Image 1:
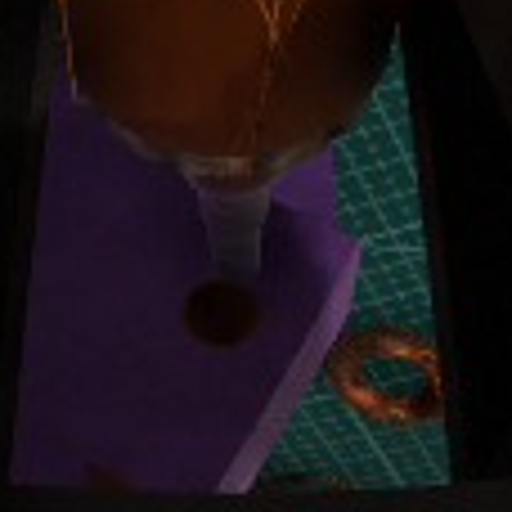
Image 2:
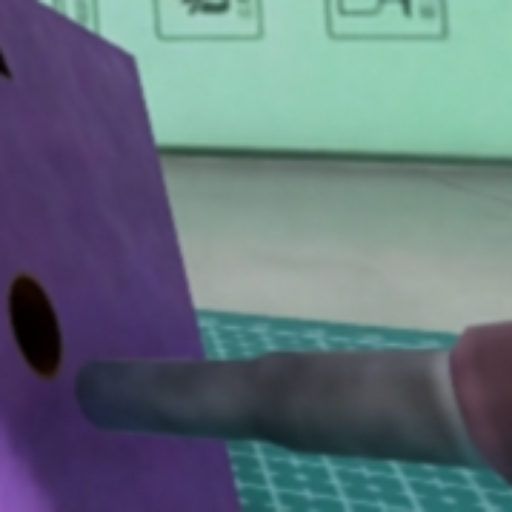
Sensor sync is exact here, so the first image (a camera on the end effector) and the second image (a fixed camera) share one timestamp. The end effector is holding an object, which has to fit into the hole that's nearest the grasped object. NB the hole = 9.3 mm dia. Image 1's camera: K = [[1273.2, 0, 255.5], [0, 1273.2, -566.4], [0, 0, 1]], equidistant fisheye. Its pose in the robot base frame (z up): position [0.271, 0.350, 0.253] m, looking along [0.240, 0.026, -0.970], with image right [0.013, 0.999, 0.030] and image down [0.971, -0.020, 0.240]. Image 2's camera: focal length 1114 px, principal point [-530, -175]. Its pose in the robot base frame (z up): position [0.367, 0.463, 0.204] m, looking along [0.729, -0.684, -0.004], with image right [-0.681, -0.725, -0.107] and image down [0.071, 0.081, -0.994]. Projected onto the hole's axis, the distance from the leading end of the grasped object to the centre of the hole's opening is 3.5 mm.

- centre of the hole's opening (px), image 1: [221, 312]
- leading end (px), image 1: [236, 263]
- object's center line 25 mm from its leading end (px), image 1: [233, 180]
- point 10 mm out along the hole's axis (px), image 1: [219, 288]
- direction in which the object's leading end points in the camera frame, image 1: [0.00, 0.88, 0.48]
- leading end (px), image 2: [87, 394]
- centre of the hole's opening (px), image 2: [35, 324]
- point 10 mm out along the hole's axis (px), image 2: [135, 318]
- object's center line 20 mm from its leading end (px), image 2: [326, 403]
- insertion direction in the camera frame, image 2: [-0.62, 0.37, 0.70]
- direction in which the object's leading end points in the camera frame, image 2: [-0.63, 0.32, 0.71]
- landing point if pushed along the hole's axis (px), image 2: [52, 394]
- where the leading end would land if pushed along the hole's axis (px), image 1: [236, 272]
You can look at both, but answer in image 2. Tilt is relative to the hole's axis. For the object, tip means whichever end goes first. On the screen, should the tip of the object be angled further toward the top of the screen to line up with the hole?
No
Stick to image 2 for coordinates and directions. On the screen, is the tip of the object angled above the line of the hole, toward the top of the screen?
Yes
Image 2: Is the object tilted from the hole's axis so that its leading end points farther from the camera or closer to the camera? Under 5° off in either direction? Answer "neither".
neither
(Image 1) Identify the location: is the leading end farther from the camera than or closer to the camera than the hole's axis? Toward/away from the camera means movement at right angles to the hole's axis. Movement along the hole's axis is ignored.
farther
